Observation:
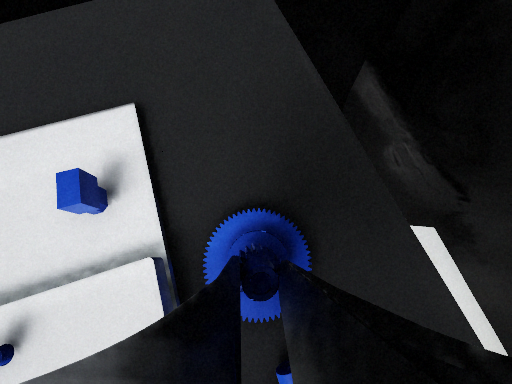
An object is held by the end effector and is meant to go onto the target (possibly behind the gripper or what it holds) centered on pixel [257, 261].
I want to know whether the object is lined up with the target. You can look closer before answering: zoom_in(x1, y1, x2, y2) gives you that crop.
zoom_in(180, 210, 310, 340)
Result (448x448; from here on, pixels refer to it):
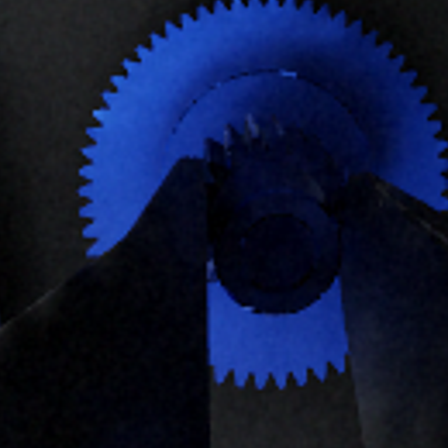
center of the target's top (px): (268, 179)
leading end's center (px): (261, 190)
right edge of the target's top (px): (376, 179)
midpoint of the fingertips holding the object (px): (264, 188)
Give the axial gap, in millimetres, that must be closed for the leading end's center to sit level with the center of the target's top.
Hard to tell from nearly end-on: roughly 1 to 14 mm. A side view would help.
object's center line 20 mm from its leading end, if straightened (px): (263, 196)
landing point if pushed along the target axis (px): (260, 189)
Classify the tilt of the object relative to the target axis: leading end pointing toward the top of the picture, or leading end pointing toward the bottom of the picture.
up
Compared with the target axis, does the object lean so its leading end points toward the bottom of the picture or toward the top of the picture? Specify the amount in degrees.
up, 19°
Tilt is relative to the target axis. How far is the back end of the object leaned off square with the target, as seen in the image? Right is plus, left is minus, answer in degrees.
5°
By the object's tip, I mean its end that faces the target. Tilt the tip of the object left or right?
Right
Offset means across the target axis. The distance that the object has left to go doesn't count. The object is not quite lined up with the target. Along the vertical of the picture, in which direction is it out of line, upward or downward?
Downward
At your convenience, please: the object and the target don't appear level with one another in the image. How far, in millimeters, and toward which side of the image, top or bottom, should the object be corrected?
Toward the top, 1.5 mm
